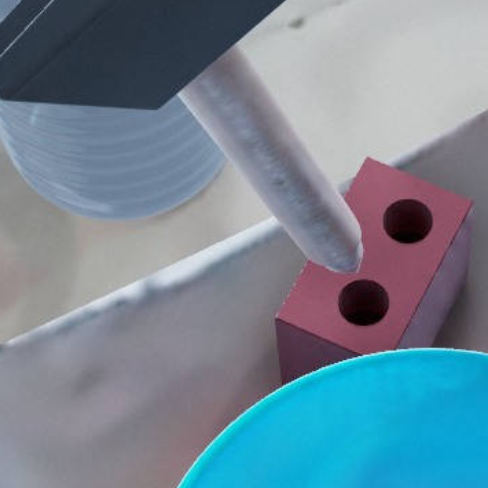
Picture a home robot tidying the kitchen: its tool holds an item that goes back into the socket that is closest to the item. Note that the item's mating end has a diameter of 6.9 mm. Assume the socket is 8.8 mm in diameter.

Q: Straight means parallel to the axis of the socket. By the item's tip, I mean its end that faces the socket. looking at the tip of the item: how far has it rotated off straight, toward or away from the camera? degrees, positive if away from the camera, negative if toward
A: +11°
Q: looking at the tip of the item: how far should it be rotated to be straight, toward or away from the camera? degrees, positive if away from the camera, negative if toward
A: -11°
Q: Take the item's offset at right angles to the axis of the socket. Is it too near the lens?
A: No
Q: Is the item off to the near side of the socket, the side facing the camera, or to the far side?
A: far
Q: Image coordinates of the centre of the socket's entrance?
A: (363, 302)
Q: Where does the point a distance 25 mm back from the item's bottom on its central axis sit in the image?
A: (324, 228)
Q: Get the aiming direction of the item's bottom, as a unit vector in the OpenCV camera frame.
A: [0.14, 0.29, 0.95]
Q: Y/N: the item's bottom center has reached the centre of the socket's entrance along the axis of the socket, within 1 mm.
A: no
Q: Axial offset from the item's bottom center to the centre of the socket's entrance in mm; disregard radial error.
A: 8.9 mm
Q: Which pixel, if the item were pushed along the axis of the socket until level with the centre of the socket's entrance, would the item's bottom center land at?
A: (356, 294)
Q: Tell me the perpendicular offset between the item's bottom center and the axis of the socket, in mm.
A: 1.9
